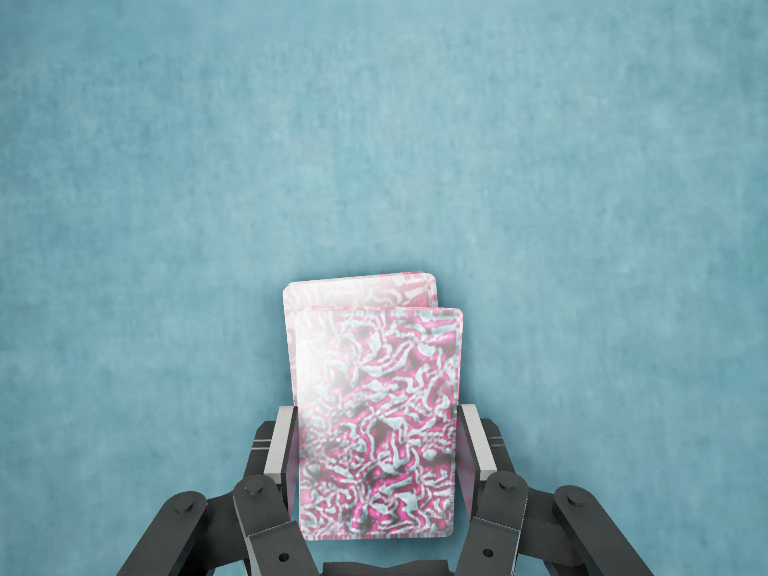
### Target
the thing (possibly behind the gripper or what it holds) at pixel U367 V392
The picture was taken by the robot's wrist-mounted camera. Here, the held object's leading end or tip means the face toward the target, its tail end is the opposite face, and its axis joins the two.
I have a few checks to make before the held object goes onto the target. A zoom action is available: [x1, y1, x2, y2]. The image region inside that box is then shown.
[160, 136, 600, 576]
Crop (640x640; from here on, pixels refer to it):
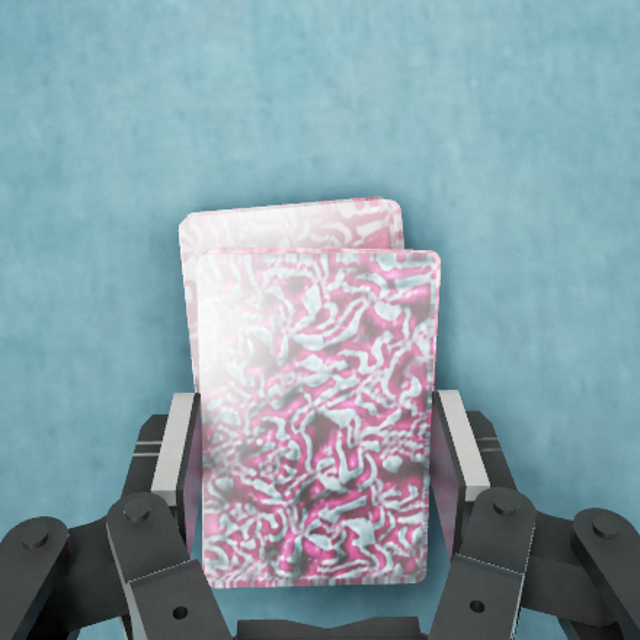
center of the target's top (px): (301, 373)
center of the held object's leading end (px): (317, 419)
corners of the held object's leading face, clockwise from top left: (200, 245), (440, 249), (422, 576), (202, 578)
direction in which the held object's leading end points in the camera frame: [-0.04, -0.19, 0.98]
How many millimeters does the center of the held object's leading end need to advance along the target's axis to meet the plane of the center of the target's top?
Can't tell exactly from nearly end-on: roughly 0 to 17 mm. A look from the side would help.
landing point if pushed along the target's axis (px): (320, 406)
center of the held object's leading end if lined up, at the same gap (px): (297, 384)
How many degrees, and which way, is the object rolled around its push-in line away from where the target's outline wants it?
7° clockwise.
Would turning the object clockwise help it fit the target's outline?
No.
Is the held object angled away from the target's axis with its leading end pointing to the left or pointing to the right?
left
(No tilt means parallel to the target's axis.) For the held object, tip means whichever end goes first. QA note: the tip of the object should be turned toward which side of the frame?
Right
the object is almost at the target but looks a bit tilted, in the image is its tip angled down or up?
its tip is angled up.
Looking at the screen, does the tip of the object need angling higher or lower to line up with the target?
Lower
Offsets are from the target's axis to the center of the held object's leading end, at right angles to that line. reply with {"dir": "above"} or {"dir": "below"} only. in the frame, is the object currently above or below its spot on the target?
{"dir": "below"}
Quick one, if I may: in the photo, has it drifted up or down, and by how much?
Down, 9 mm
